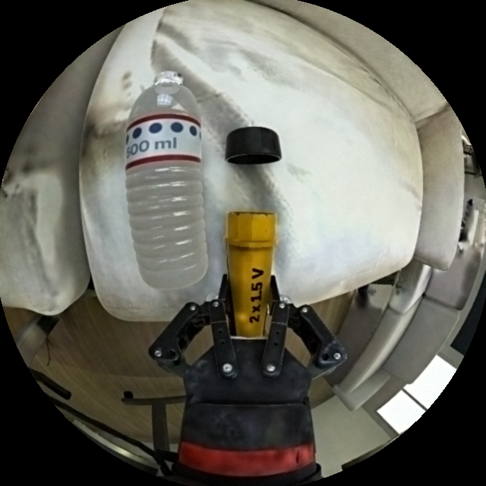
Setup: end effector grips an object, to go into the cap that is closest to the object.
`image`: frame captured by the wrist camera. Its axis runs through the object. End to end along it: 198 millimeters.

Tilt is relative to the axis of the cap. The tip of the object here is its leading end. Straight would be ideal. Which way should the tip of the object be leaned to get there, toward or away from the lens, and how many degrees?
Toward the lens, 4°
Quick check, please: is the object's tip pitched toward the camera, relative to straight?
No
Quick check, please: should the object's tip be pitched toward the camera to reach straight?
Yes
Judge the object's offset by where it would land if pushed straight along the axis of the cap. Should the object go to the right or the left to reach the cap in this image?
The right
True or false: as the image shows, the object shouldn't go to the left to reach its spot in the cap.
True
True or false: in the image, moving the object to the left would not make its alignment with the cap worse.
False
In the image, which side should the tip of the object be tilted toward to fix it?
Left
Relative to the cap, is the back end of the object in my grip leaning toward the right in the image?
No
